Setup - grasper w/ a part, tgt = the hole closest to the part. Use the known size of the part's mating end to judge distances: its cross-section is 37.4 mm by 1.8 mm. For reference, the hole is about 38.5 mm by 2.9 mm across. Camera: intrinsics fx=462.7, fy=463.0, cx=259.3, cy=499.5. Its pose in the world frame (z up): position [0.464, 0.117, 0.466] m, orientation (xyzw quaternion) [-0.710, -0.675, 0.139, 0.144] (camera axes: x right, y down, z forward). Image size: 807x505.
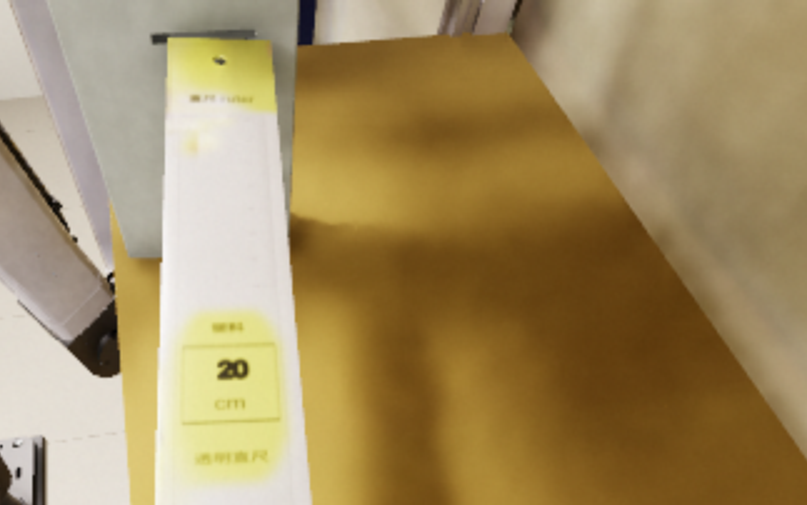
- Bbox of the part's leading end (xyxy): [168, 37, 270, 43]
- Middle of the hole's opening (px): (203, 36)
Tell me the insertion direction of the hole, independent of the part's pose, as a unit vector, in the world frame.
[-1.00, 0.00, 0.00]
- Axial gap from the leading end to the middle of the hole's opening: 2.7 mm
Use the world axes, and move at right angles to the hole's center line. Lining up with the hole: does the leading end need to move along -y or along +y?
-y
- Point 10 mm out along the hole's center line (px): (203, 50)
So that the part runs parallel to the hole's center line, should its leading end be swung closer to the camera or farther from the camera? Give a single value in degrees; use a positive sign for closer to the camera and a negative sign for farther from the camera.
-4
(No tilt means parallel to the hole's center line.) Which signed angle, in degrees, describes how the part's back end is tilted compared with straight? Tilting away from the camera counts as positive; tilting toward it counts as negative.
+4°
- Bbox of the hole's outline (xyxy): [149, 29, 255, 44]
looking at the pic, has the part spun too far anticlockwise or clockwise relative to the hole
clockwise
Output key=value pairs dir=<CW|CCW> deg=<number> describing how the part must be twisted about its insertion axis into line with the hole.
dir=CCW deg=3
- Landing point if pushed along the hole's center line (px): (219, 36)
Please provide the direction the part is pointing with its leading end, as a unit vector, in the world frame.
[-1.00, 0.00, 0.07]
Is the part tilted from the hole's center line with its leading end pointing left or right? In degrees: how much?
0°
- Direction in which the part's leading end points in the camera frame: [-0.05, -0.94, 0.33]
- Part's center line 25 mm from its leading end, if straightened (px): (220, 79)
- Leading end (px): (219, 40)
